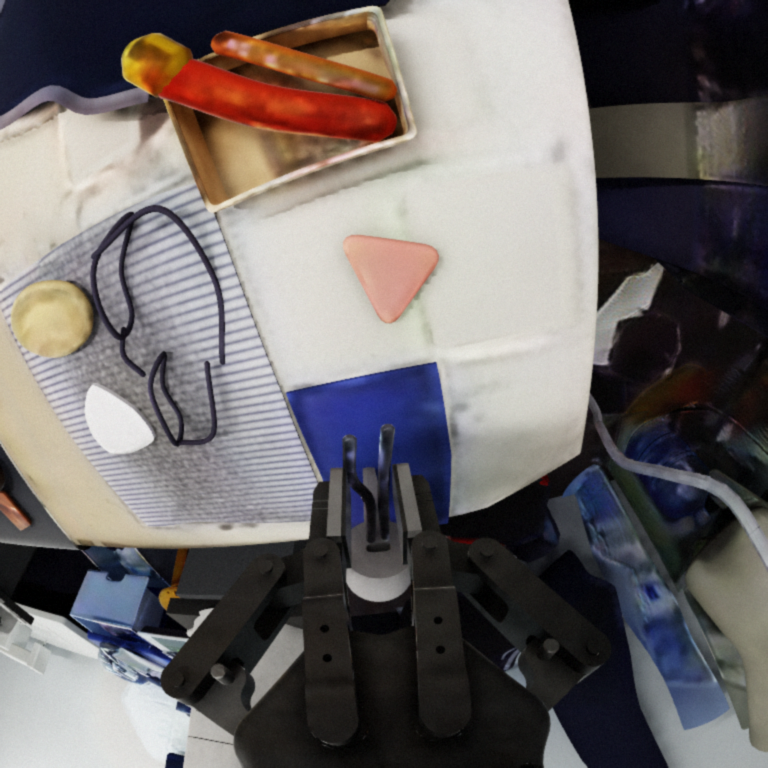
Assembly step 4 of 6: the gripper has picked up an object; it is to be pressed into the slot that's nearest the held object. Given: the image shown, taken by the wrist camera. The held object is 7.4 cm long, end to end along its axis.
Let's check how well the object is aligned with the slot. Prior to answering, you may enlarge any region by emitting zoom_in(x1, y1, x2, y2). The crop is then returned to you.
zoom_in(330, 460, 430, 560)
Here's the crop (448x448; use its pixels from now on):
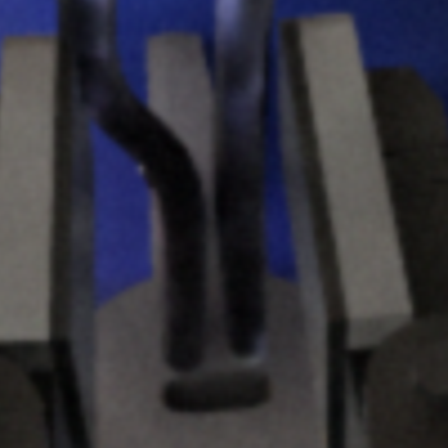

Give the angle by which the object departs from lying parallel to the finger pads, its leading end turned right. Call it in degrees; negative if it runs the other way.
-2.1

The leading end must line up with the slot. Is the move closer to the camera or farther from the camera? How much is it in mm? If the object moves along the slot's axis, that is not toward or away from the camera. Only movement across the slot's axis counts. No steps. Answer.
3.1 mm closer

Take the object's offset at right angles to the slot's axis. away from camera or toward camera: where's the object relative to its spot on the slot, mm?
away from camera, 3.1 mm
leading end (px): (216,361)
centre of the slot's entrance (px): (217,392)
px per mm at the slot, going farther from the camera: 7.2
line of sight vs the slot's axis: 33.5 degrees
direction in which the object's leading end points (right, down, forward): [0.00, 0.85, 0.53]
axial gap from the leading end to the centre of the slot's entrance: 1.8 mm
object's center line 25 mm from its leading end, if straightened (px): (216,224)
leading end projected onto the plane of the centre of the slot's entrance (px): (216,370)
